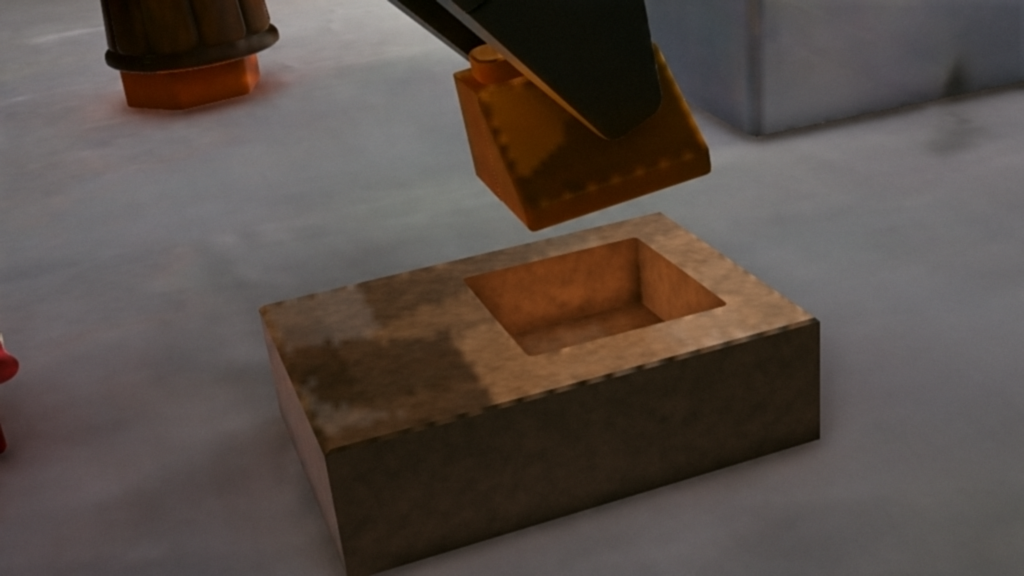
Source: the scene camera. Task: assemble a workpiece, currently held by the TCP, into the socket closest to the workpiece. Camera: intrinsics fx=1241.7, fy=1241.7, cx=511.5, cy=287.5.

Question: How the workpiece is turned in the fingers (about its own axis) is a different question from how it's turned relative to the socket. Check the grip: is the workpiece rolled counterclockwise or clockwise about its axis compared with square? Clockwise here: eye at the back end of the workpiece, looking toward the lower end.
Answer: Clockwise

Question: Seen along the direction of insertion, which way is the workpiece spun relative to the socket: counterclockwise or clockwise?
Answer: It's spun clockwise.

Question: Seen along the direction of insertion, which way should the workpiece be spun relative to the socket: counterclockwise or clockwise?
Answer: It should be spun counterclockwise.

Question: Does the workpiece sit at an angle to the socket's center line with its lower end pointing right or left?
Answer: Right

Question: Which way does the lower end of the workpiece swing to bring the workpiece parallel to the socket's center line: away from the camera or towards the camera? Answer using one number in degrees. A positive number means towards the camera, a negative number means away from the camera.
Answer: 3

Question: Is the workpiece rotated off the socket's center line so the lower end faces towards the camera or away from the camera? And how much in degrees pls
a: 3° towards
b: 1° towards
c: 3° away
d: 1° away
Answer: c
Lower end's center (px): [588, 174]
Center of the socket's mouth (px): [588, 291]
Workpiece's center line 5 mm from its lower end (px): [582, 147]
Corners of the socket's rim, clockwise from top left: [460, 278], [637, 236], [729, 304], [529, 357]
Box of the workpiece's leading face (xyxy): [474, 122, 714, 234]
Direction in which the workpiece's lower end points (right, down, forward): [0.20, 0.87, 0.45]
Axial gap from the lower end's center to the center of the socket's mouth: 21.4 mm
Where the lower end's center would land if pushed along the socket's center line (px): [597, 288]
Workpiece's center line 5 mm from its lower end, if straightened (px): [585, 146]
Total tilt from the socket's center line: 7°
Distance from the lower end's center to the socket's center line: 1.9 mm
